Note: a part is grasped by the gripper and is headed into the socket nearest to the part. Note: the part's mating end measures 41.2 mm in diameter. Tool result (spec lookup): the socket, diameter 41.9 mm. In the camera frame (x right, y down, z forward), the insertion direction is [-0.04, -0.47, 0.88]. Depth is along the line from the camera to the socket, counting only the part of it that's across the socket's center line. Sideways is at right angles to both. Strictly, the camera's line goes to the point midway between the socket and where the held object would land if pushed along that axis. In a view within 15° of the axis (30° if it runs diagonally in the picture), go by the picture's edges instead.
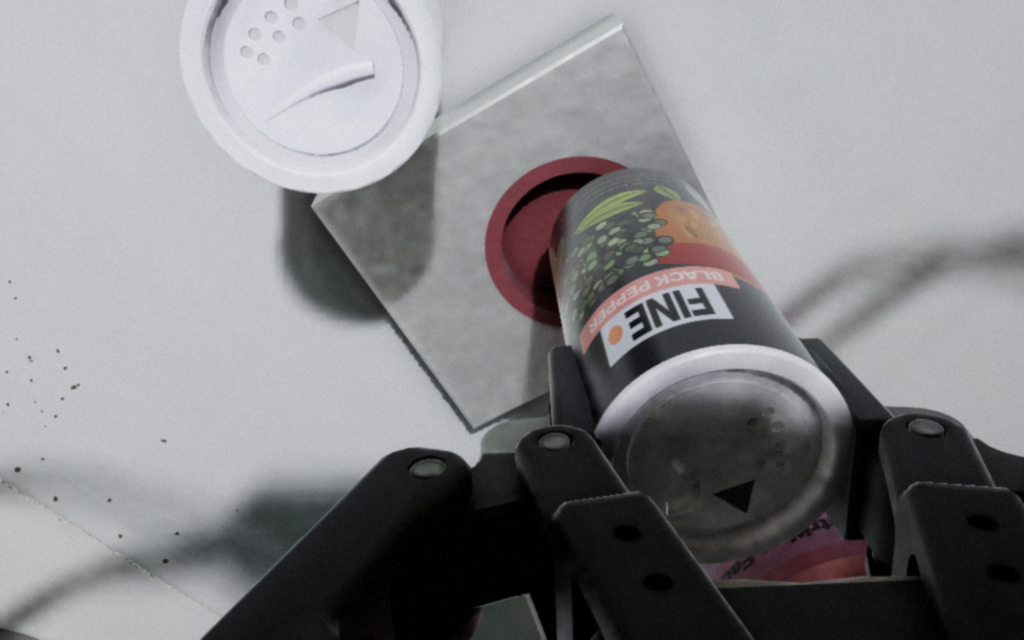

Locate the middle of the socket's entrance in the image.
[577, 246]
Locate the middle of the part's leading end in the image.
[632, 247]
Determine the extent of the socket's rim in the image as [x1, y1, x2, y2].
[500, 172, 653, 314]
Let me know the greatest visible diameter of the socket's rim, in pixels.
154
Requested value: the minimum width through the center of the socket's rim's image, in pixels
140
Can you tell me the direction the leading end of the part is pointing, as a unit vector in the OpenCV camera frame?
[-0.04, -0.47, 0.88]
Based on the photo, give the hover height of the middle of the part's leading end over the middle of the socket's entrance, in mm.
20.4
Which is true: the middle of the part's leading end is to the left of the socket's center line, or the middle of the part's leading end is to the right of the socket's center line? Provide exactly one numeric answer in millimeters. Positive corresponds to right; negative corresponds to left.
13.2
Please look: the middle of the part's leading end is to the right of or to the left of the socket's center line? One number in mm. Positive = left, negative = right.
-13.2
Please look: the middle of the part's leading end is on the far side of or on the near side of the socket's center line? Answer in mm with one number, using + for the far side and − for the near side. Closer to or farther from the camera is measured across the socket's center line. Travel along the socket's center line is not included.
-3.8
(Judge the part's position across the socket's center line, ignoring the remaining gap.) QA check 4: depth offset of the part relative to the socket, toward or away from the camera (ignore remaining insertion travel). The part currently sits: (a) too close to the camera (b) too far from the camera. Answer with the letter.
a
